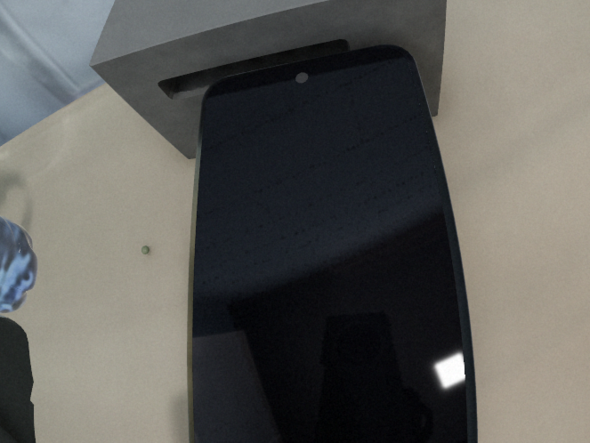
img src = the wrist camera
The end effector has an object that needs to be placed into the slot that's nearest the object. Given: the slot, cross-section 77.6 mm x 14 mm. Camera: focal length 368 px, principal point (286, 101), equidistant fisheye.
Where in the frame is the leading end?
(305, 68)
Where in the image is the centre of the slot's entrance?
(249, 71)
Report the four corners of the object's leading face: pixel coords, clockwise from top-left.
(213, 77), (395, 39), (397, 61), (226, 94)
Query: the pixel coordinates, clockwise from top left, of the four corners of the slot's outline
(154, 82), (347, 37), (353, 62), (172, 101)
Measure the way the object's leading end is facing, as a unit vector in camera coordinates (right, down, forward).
[-0.03, -0.83, 0.55]
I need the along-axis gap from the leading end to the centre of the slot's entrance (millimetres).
4 mm
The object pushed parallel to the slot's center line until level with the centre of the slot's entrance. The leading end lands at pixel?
(304, 60)
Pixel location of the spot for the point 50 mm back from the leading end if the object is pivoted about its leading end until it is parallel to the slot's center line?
(315, 200)
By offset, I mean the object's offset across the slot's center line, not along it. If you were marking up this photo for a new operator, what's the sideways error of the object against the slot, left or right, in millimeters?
Right, 21 mm
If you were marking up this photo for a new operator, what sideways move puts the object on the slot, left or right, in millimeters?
Left, 21 mm
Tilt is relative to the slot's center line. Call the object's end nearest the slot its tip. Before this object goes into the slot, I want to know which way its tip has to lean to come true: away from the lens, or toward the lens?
Away from the lens
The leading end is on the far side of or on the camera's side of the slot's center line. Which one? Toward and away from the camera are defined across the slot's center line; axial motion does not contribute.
camera's side
